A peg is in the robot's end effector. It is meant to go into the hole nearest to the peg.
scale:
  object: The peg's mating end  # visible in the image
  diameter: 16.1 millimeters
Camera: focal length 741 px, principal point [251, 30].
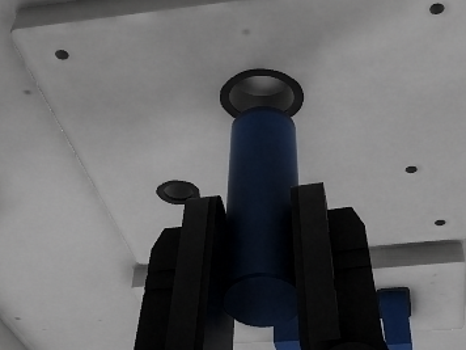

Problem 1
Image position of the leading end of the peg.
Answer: [263, 130]
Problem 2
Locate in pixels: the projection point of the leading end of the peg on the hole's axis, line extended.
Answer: [261, 131]
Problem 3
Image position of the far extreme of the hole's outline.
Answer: [261, 119]
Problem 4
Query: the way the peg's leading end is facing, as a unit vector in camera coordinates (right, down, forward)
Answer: [0.02, -0.54, 0.84]
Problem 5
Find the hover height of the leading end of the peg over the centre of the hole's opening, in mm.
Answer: 10.9
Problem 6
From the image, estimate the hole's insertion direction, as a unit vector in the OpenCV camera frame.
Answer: [0.01, -0.69, 0.73]
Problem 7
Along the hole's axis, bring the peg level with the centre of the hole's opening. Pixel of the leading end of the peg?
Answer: [263, 96]
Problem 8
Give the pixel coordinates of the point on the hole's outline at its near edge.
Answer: [261, 75]
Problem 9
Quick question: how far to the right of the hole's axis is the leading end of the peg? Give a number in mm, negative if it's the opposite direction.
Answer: 0.5
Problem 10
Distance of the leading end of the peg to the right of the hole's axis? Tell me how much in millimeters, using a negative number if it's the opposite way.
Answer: 0.5
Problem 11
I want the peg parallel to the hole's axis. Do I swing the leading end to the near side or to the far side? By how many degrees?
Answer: 11° to the near side
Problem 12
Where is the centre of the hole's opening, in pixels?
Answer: [261, 98]
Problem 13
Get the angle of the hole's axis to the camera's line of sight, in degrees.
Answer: 49
